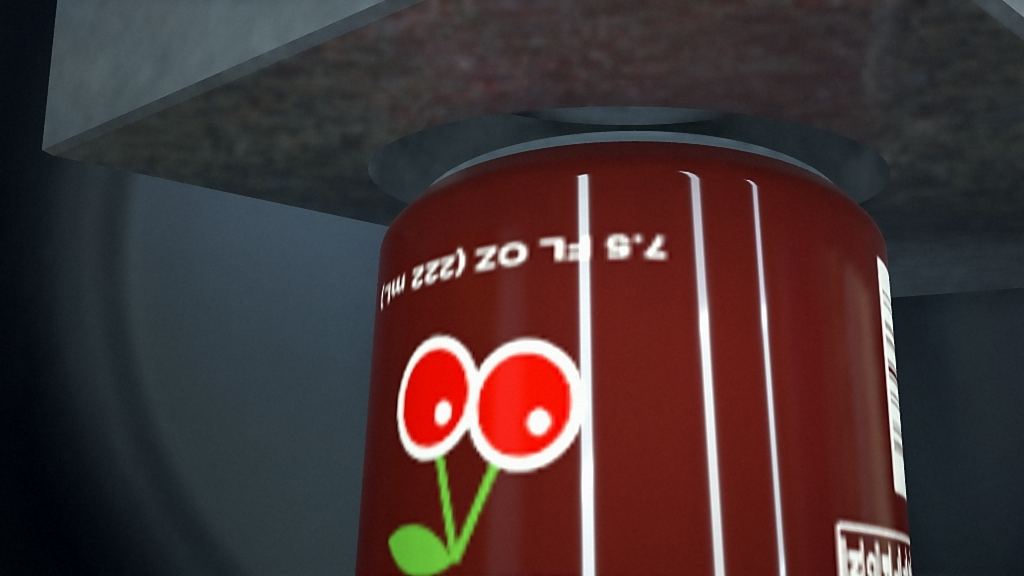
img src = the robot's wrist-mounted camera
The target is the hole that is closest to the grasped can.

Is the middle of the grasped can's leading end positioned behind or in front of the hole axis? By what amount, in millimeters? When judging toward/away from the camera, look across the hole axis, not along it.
0.3 mm behind
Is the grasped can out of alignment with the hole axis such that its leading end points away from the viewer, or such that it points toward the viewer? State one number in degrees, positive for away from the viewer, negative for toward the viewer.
+10
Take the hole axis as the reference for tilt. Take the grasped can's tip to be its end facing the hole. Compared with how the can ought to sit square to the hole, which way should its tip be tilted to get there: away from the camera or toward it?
Toward it
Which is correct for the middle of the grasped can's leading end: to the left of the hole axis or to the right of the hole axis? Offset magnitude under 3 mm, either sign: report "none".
none
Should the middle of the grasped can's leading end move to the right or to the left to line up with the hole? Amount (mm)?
0.6 mm left
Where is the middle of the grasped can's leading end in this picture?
(626, 222)
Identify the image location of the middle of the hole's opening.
(622, 186)
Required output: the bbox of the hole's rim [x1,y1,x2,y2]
[370, 107, 889, 235]
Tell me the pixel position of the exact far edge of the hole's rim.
(622, 235)
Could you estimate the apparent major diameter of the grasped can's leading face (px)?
441
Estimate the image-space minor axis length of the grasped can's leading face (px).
165
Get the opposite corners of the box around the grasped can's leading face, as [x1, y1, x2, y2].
[410, 125, 851, 289]
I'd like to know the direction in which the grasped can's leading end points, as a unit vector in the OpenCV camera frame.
[0.03, -0.95, 0.31]
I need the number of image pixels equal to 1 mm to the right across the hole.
8.4
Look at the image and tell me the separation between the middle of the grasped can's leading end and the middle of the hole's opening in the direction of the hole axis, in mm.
4.4
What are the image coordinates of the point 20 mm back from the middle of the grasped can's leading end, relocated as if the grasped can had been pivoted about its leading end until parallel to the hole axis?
(623, 390)
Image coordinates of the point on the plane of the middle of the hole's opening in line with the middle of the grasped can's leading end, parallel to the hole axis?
(627, 186)
